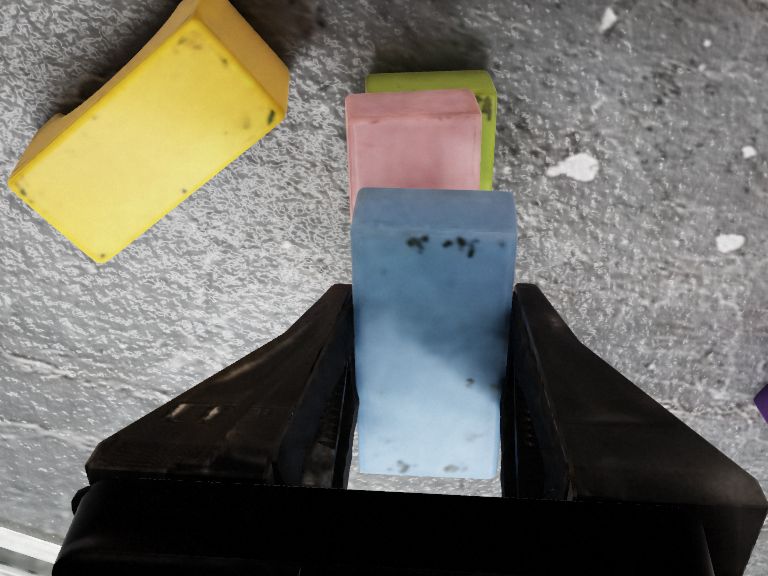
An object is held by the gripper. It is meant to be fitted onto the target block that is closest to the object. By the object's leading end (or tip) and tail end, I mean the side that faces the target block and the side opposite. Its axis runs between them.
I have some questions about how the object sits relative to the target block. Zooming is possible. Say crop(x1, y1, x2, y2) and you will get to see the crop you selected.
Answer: crop(190, 0, 660, 470)
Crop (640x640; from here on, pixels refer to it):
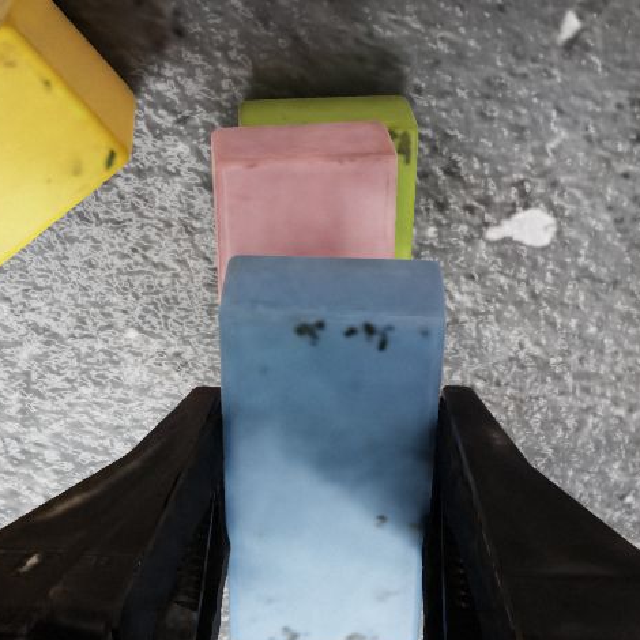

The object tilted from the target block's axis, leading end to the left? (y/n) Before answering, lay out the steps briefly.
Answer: Leading end at [329, 433]
10 mm back along its center line: [327, 476]
If it were straight, that would be at [337, 474]
The difference has a component of 10.5 px to the left
At about 7.05 px/mm, that's 10.5 / 7.05 = 1.5 mm
Its tail end leans asin(1.5 / 10) = 9° that way, so its leading end points to the right
Answer: No

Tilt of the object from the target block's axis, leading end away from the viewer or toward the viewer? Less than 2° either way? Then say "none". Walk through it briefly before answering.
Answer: If it were straight, the object would be seen about 36° from end-on
It's seen about 37° from end-on
Its tail end leans 37 - 36 = 1° away from the viewer, so its leading end points toward the viewer
Answer: none

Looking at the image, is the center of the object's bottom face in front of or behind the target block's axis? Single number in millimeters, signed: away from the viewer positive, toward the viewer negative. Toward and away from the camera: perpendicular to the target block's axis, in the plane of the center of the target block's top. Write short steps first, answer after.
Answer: Leading end at [329, 433], target block at [307, 324]
Gap along the axis ≈ 32.6 mm
Pushed straight on, it lands at [308, 323]
Its miss has a component of 0.7 px toward the viewer
Scale that way ≈ 5.04 px/mm
Offset = 0.7 / 5.04 = 0.1 mm
Answer: -0.1

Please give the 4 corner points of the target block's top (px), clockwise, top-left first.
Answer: [212, 161], [400, 151], [388, 461], [228, 471]

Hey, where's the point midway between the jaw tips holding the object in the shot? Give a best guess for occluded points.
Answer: [330, 425]

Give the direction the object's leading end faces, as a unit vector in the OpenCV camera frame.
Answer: [0.08, -0.58, 0.81]

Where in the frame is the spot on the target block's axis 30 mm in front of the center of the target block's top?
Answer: [327, 424]

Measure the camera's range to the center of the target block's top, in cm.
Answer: 21.2 cm
